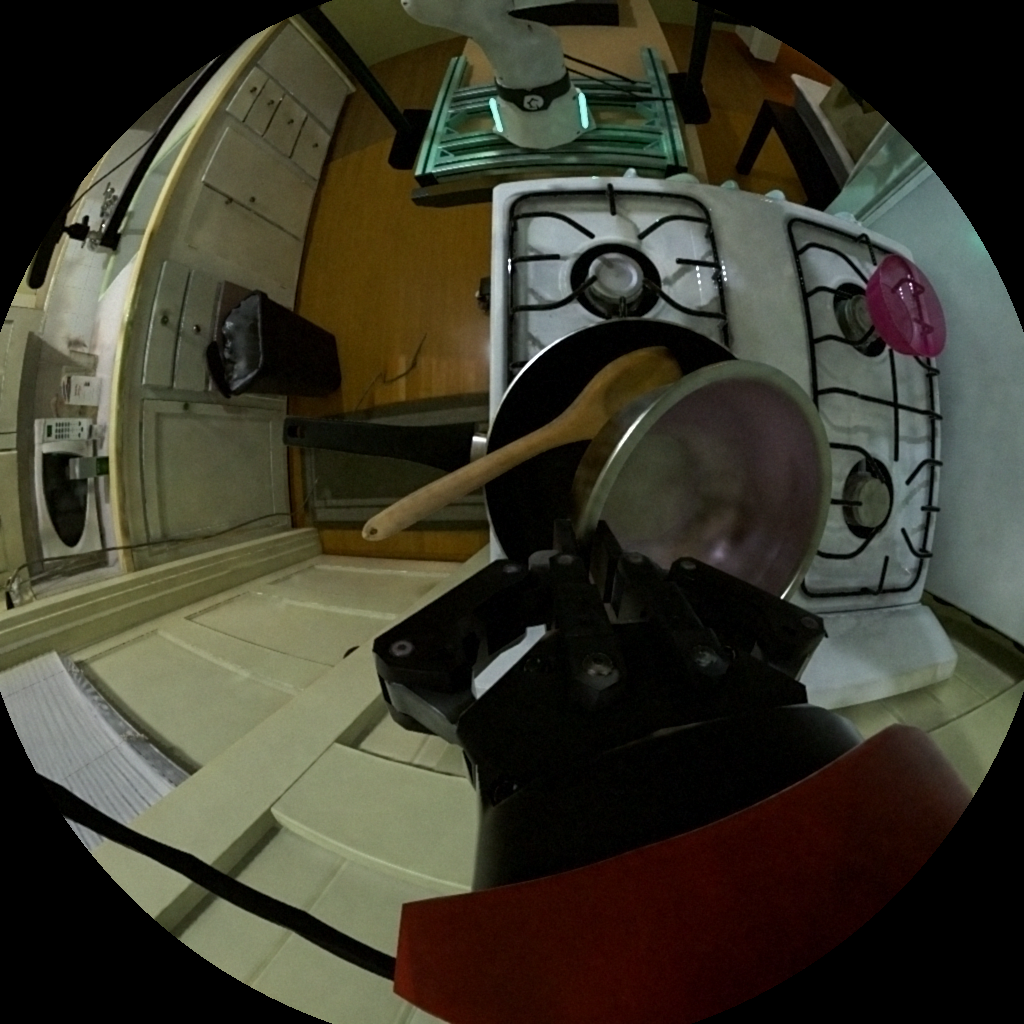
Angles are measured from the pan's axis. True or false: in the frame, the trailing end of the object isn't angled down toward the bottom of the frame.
False

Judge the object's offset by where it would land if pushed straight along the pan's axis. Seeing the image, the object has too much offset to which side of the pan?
The left

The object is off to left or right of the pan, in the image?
Left

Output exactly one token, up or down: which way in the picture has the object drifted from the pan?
down

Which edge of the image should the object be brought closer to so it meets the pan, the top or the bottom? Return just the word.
top

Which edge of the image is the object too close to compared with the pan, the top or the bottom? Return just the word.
bottom

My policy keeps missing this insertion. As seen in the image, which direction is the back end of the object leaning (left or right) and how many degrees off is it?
Right, 22 degrees

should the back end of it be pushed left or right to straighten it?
left
